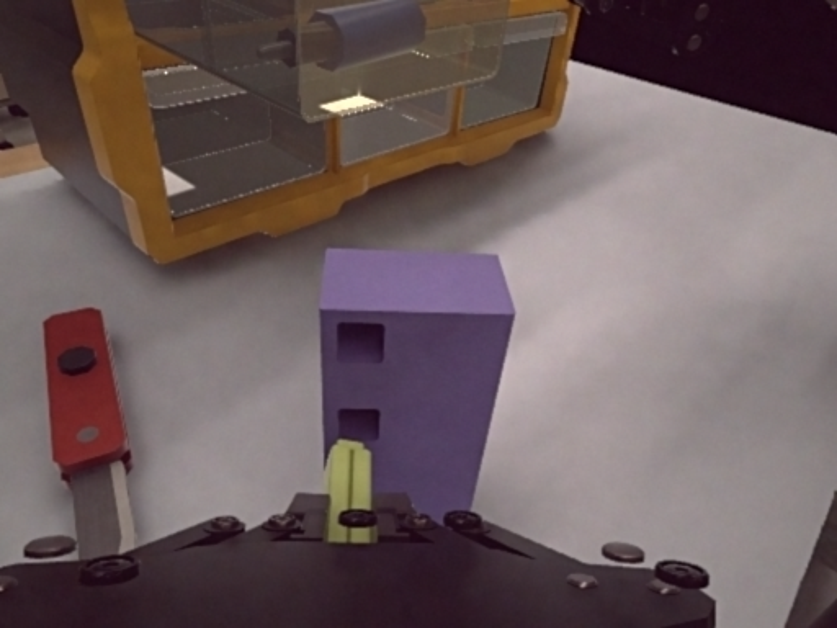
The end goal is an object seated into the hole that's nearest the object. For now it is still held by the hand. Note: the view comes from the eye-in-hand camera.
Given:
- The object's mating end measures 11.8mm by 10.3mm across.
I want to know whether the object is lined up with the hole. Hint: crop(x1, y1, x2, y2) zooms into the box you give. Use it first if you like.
crop(270, 340, 500, 570)
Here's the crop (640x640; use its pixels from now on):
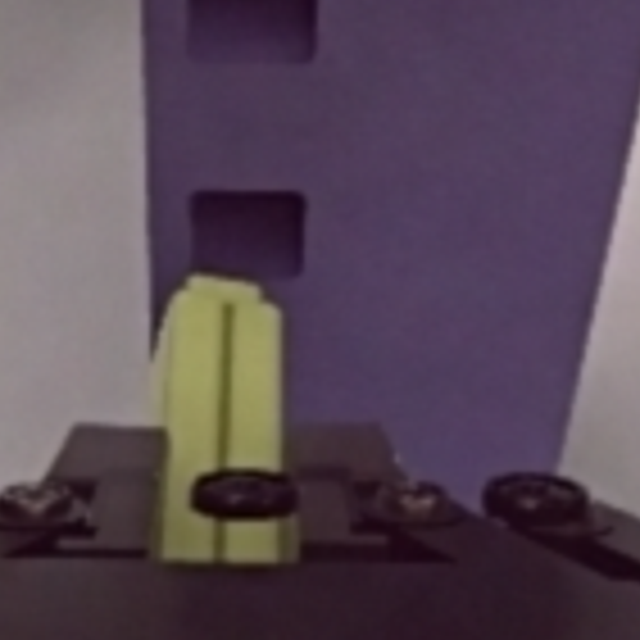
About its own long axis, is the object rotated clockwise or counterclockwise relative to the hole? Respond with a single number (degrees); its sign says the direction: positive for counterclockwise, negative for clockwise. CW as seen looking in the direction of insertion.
-13
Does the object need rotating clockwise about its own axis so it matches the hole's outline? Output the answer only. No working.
No
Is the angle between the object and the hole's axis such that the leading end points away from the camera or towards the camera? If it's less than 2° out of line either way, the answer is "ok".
Away
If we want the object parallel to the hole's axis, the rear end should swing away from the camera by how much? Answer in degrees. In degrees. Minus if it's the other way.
3
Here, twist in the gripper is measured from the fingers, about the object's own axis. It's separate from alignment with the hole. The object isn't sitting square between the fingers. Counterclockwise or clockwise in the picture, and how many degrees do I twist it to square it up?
Counterclockwise, 12°
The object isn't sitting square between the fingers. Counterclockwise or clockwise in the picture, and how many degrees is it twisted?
Clockwise, 12°
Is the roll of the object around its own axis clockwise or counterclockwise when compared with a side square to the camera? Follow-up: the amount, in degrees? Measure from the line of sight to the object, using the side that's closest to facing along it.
Clockwise, 11°
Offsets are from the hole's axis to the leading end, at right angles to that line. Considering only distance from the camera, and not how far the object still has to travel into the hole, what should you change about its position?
Move it farther from the camera
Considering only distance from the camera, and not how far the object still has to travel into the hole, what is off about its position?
It is too close to the camera
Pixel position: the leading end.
(214, 309)
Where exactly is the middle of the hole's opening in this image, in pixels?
(246, 235)
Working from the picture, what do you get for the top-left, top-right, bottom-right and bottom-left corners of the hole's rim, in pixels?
(187, 189), (307, 190), (302, 279), (188, 279)
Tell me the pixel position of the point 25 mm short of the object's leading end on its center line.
(203, 536)
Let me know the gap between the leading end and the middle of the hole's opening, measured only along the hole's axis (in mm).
12.7 mm
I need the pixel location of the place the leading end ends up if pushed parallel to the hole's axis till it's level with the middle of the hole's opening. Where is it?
(219, 210)
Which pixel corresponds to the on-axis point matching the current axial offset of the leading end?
(243, 334)
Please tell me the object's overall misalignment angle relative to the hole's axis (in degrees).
3°
